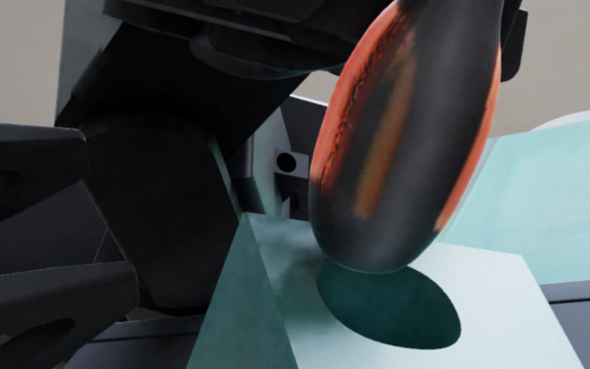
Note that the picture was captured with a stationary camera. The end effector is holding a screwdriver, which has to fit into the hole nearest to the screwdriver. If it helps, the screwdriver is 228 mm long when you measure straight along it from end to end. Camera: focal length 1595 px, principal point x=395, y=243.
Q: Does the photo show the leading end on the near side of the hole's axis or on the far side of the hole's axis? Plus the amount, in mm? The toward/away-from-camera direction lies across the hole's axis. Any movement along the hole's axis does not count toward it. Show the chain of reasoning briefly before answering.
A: Leading end at x=353, y=257, hole at x=388, y=300
Gap along the axis ≈ 4.6 mm
Pushed straight in, it lands at x=346, y=274
Its miss has a component of 7.2 px to the far side
Scale that way ≈ 2.43 px/mm
Offset = 7.2 / 2.43 = 3.0 mm
So: far side, 3.0 mm

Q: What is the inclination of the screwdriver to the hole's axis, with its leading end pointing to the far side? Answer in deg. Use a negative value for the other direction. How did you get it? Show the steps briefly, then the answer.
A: If it were straight, the screwdriver would be seen about 60° from end-on
It's seen about 67° from end-on
Its tail end leans 67 - 60 = 7° to the far side, so its leading end points to the near side
So: -7

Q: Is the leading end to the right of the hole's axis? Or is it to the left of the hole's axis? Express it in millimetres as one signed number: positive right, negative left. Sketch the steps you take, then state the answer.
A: Leading end at x=353, y=257, hole at x=388, y=300
Gap along the axis ≈ 4.6 mm
Pushed straight in, it lands at x=346, y=274
Its miss has a component of 48.6 px left
Scale that way ≈ 4.73 px/mm
Offset = 48.6 / 4.73 = 10.3 mm
So: -10.3

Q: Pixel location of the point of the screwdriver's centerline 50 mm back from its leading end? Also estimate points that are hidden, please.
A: x=437, y=42

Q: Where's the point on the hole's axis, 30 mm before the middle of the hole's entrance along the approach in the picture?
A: x=439, y=183

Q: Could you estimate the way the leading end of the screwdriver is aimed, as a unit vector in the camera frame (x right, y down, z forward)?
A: [-0.34, 0.86, 0.38]

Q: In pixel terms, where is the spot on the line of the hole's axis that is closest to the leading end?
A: x=395, y=283

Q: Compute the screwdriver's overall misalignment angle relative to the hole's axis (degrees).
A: 7°
